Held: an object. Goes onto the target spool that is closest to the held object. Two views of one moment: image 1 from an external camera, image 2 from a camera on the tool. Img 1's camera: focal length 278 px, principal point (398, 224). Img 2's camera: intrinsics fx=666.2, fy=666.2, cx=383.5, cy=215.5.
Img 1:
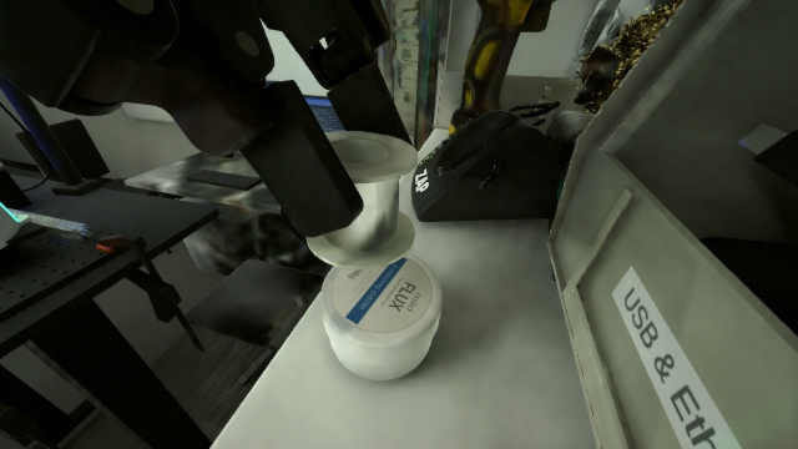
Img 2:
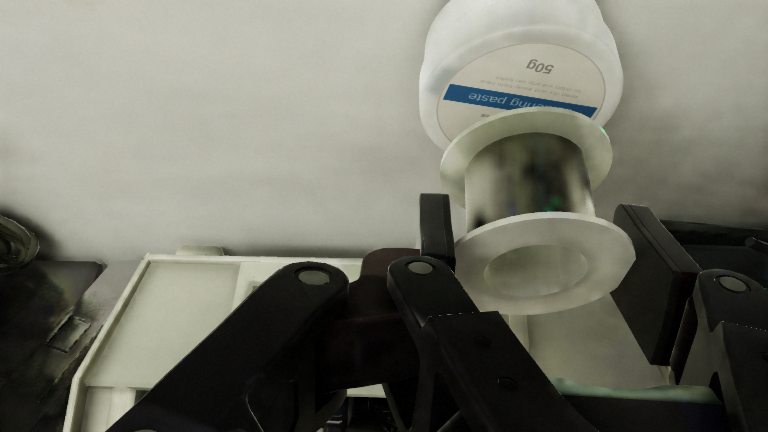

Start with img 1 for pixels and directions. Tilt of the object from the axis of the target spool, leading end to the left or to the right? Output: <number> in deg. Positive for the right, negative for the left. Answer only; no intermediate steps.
-1.1
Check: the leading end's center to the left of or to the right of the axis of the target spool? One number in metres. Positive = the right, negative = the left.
-0.0077
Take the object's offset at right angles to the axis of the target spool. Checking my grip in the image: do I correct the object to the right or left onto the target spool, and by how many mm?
Right, 7.7 mm
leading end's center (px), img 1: (361, 231)
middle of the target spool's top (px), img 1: (381, 285)
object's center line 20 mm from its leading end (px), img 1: (359, 185)
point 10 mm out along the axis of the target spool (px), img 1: (381, 269)
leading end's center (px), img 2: (523, 166)
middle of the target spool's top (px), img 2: (518, 106)
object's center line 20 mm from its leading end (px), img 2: (530, 228)
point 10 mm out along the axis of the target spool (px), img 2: (521, 130)
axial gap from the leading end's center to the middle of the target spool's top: 0.0302 m
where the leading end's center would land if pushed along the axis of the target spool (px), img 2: (514, 87)
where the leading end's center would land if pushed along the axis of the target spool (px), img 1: (364, 285)
